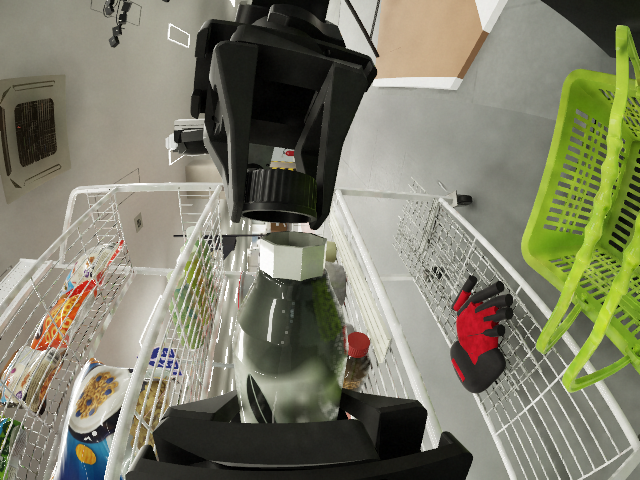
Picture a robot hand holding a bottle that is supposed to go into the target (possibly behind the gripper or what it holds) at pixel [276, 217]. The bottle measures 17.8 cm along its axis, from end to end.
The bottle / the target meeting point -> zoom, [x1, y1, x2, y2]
[120, 90, 510, 480]
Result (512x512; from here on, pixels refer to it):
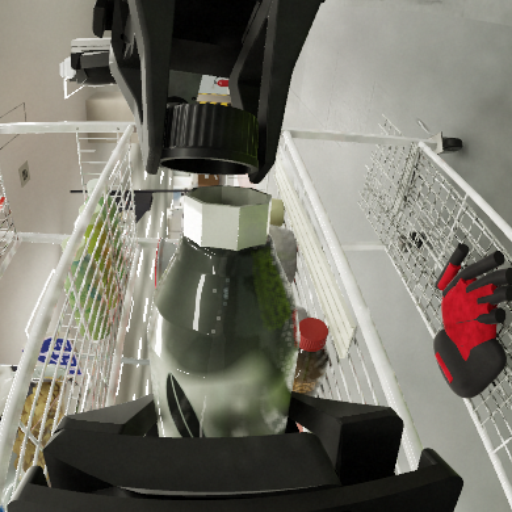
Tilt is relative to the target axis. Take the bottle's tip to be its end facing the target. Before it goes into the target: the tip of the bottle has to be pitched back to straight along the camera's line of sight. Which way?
Away from the lens
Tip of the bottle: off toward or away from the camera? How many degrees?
Toward, 20°
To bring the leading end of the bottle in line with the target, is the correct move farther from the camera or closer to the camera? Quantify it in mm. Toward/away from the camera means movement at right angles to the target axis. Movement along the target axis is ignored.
Unclear from this view: somewhere between 3 mm closer and 8 mm farther. A closer look or another angle would help.
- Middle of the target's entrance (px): [206, 166]
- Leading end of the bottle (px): [229, 194]
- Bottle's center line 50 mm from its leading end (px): [223, 333]
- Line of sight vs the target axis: 81 degrees
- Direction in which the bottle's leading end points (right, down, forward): [0.07, -0.97, -0.25]
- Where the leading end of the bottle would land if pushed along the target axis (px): [230, 166]
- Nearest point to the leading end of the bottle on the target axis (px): [204, 194]
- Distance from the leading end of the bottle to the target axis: 8 mm
